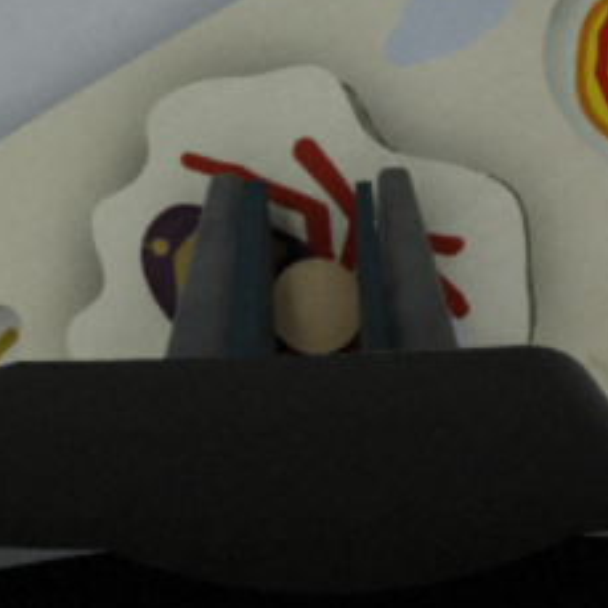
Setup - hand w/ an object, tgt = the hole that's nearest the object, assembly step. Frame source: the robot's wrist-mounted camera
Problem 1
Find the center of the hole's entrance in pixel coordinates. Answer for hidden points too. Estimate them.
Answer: (323, 286)
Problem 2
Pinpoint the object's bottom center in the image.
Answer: (298, 295)
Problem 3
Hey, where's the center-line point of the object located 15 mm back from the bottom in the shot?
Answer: (295, 303)
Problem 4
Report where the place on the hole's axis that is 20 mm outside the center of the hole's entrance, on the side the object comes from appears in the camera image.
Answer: (318, 273)
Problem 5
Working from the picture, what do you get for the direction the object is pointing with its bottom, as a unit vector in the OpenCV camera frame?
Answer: [0.04, -0.03, 1.00]
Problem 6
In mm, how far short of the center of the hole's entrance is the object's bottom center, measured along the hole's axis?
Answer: Hard to tell from nearly end-on: about 3 to 18 mm. A look from the side would settle it.
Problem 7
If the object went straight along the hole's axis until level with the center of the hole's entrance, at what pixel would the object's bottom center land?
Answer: (301, 299)
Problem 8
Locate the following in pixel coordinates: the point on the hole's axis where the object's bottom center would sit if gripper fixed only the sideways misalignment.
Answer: (321, 281)
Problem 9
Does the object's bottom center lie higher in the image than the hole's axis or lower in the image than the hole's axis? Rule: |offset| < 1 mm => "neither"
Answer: Lower
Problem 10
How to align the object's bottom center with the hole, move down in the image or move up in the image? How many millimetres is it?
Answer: Up, 1.9 mm
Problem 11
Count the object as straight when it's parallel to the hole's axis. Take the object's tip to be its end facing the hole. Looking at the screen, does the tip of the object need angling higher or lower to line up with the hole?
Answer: Lower
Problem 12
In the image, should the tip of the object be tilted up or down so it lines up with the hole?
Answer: down
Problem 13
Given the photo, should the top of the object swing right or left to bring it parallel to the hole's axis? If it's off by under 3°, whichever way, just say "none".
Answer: none
